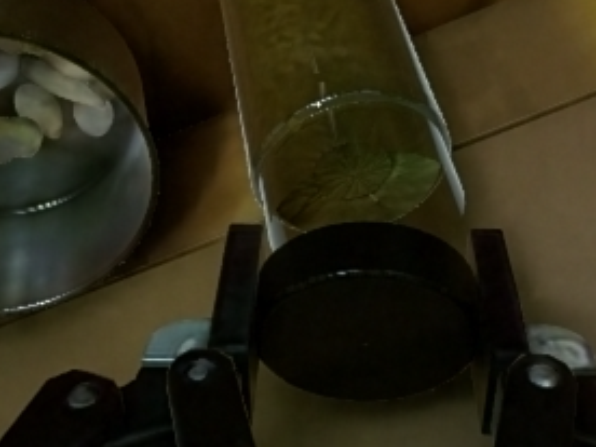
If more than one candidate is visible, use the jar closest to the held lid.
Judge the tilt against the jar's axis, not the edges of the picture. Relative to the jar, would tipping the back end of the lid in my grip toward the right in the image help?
Yes
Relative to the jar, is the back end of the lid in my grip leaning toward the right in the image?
No
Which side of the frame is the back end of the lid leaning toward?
Left
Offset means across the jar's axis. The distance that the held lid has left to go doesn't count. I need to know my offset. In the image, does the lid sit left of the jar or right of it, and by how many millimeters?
Left of it, 4.2 mm
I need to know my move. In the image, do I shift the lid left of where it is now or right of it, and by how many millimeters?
Right of it, 4.2 mm
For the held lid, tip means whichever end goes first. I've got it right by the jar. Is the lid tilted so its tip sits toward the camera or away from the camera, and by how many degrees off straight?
Tip away from the camera, 2.4°
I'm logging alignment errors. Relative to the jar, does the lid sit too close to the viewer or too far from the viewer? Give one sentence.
It sits too far from the viewer.
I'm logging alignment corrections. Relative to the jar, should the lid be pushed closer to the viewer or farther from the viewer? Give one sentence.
It should be pushed closer to the viewer.
